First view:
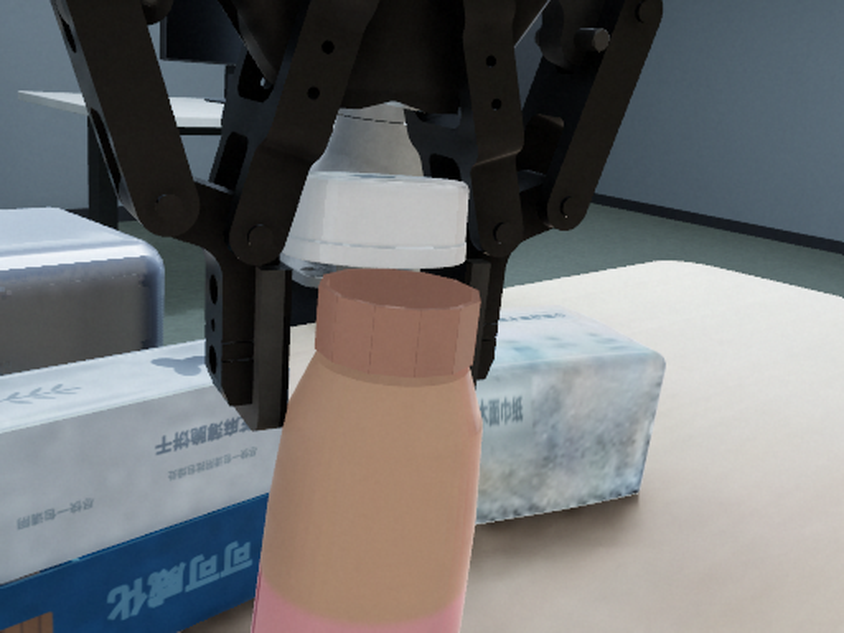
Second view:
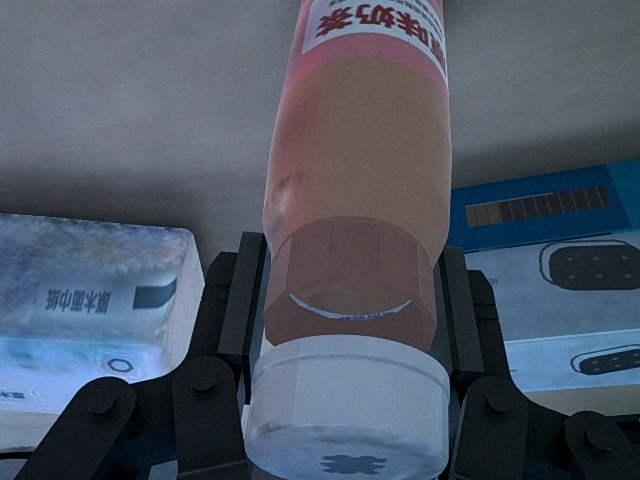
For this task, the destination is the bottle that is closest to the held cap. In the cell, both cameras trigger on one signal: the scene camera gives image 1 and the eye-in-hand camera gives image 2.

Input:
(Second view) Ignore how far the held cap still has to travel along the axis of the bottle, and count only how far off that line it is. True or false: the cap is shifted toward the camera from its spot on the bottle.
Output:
False
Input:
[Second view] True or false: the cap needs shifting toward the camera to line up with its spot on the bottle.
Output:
True
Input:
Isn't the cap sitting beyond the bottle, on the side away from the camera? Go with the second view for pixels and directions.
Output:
Yes
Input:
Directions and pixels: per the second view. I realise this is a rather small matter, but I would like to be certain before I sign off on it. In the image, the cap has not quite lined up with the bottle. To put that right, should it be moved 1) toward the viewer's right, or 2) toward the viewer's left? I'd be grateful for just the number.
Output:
2
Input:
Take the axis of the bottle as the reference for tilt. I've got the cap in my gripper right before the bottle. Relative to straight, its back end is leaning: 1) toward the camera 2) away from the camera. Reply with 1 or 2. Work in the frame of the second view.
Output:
2
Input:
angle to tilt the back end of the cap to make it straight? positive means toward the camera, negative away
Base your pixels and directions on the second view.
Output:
+5.3°
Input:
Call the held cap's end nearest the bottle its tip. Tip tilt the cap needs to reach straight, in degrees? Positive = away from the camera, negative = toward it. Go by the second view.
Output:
+5.3°
